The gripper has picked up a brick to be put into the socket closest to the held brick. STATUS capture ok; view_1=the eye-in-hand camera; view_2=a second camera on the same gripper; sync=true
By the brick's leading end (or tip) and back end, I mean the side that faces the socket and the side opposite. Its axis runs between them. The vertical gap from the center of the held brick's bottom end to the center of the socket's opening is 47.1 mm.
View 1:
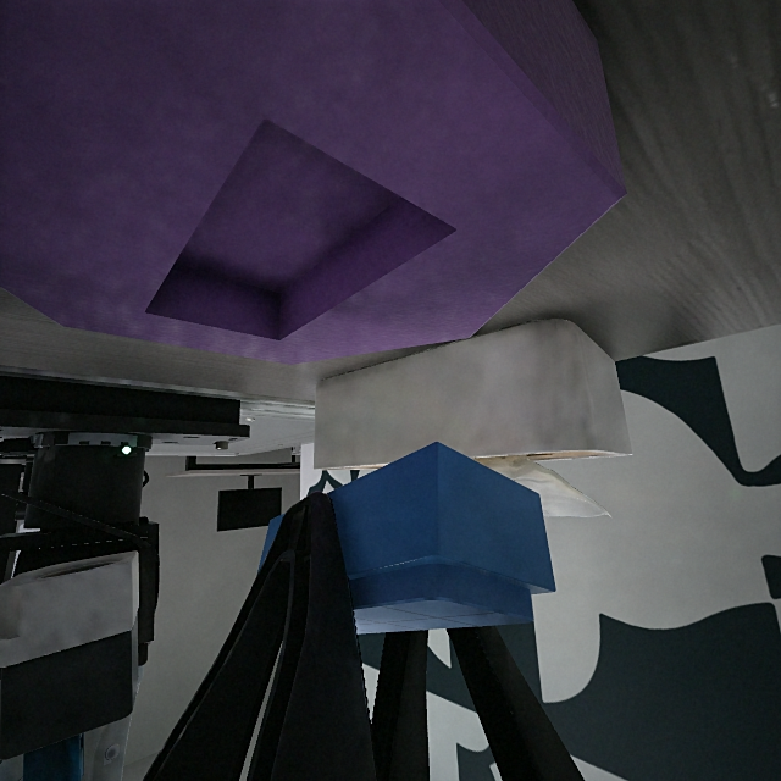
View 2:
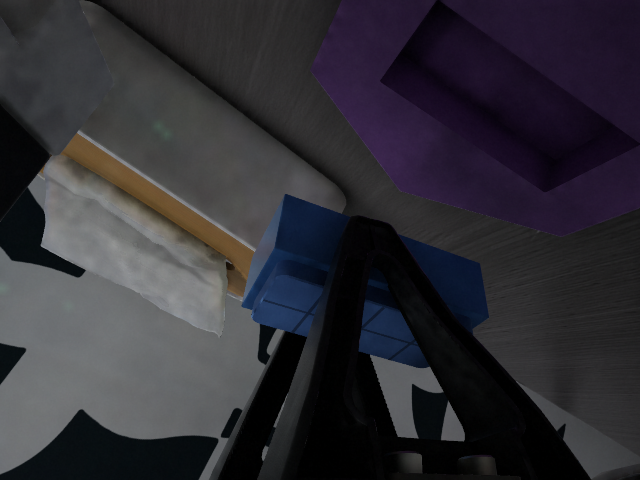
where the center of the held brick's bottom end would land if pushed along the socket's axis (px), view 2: [416, 149]
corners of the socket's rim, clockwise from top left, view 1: [264, 117], [458, 229], [279, 340], [144, 312]
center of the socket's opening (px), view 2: [499, 110]
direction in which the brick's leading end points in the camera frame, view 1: [0.06, -0.80, 0.60]
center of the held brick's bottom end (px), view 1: [388, 508]
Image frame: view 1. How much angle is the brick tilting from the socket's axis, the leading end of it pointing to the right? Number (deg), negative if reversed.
+8
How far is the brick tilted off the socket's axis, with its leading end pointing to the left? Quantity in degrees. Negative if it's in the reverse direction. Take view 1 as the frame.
-8
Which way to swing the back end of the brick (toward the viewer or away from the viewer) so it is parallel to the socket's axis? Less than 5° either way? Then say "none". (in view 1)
away
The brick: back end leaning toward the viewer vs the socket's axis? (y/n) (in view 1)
yes
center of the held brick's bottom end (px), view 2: [363, 259]
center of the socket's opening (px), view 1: [275, 277]
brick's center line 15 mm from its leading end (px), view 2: [362, 300]
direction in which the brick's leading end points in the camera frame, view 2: [0.09, -0.76, 0.64]
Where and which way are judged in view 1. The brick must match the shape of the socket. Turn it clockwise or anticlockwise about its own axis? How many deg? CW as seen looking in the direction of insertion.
clockwise, 1°
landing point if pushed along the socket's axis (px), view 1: [381, 327]
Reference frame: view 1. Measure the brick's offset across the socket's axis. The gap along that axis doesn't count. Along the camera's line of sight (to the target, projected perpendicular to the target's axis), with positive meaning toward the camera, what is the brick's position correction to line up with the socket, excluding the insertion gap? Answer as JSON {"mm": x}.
{"mm": 26.0}
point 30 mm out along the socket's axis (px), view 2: [466, 189]
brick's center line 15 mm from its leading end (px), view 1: [384, 574]
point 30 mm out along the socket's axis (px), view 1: [271, 427]
